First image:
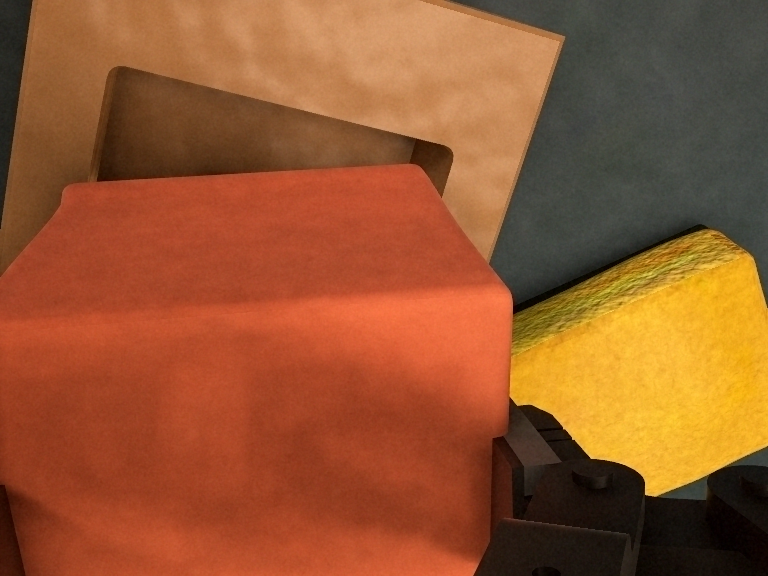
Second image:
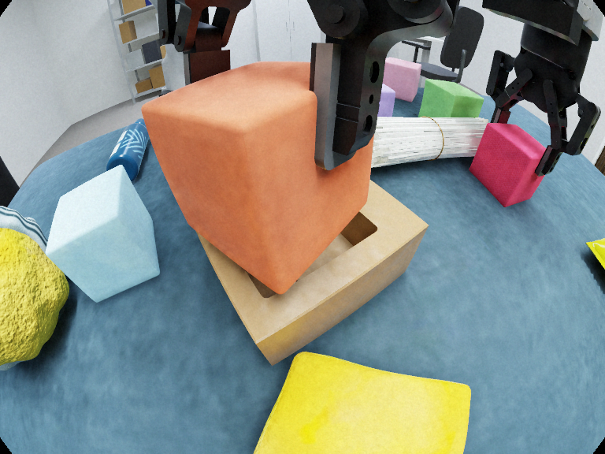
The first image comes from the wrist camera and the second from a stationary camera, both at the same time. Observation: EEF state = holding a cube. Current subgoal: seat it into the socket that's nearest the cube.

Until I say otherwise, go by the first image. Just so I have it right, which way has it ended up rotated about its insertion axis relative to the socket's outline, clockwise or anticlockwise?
Anticlockwise
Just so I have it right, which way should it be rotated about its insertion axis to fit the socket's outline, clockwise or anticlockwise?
Clockwise
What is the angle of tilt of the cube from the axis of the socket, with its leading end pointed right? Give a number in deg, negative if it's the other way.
3
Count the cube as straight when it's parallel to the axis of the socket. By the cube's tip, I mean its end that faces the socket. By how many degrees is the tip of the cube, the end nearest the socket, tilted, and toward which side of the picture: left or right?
3° to the right
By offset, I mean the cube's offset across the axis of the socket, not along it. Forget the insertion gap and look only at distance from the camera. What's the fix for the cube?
Move it toward the camera.
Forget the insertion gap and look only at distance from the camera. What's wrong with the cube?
Too far from the camera.
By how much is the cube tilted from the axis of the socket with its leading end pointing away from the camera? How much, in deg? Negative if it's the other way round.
1
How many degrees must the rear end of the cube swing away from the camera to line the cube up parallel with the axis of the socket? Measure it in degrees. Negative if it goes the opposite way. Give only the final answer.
1
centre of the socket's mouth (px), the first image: (252, 271)
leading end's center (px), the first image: (260, 331)
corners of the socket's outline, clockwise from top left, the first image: (106, 61), (458, 148), (368, 437), (50, 391)
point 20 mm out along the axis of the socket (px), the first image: (257, 307)
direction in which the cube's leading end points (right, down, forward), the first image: [-0.13, -0.37, 0.92]
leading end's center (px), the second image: (276, 214)
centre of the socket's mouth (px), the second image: (288, 218)
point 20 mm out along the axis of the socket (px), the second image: (286, 191)
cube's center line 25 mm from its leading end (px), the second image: (269, 174)
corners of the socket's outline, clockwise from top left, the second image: (208, 208), (304, 166), (380, 229), (264, 300)
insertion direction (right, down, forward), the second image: [0.03, 0.66, 0.75]
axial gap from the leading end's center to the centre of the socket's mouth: 1.1 cm
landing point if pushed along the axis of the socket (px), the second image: (278, 228)
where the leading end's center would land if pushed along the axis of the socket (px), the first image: (257, 310)
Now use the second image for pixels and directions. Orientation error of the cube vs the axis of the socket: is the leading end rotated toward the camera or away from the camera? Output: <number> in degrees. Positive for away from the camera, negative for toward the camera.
-3
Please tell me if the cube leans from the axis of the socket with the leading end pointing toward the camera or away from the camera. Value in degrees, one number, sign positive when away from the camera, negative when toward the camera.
-3
